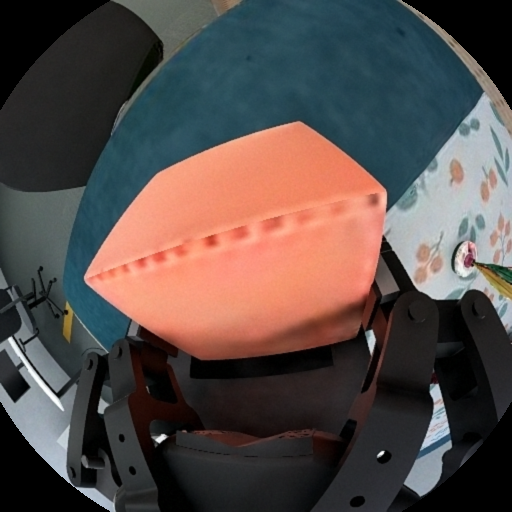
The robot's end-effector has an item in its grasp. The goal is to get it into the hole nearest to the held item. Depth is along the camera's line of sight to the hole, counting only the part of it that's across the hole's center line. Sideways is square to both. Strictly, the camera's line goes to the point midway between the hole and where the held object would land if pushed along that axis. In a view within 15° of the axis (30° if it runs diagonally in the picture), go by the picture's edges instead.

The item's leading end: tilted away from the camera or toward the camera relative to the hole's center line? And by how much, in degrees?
0°
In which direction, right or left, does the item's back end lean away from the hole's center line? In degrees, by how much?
Right, 1°
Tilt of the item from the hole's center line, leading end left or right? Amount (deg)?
Left, 1°
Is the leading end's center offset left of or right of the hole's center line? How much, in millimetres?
Right, 13 mm
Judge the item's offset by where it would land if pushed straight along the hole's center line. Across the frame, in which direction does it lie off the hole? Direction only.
right
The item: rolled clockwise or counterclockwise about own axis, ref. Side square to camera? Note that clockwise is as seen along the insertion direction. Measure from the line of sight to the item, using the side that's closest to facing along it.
Clockwise
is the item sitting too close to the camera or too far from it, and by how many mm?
too far from the camera, 2 mm
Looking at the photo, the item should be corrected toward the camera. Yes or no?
Yes
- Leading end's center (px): [269, 292]
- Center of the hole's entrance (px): [253, 314]
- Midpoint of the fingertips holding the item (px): [249, 253]
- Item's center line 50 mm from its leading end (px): [230, 216]
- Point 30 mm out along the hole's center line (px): [230, 284]
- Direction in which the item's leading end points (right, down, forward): [0.31, 0.66, 0.69]
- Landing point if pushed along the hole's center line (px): [272, 298]
